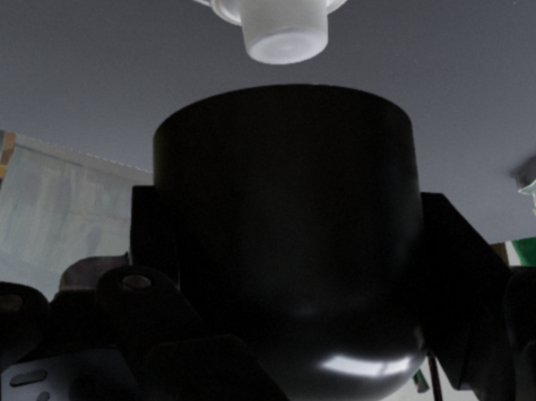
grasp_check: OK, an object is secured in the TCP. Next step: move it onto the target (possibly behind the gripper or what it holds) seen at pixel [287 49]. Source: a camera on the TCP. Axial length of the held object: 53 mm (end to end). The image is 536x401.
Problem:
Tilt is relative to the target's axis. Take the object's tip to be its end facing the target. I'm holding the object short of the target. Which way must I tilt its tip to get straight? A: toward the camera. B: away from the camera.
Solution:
A
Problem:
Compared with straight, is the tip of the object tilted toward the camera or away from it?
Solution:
The tip is tilted 4° away from the camera.
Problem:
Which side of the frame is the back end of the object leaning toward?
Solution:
Left
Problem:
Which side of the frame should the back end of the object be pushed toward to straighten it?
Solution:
Right
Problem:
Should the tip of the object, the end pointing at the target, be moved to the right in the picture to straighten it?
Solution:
No
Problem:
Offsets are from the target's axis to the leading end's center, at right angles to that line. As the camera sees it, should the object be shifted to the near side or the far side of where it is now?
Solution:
the far side
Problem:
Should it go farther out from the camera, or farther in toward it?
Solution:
Farther out from the camera, 3.8 mm.
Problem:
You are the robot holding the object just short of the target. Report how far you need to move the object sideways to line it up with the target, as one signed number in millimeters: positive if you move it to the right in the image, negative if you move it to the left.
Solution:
+3.7 mm
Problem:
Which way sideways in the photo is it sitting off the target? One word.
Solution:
left
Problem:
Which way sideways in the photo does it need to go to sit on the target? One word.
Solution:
right
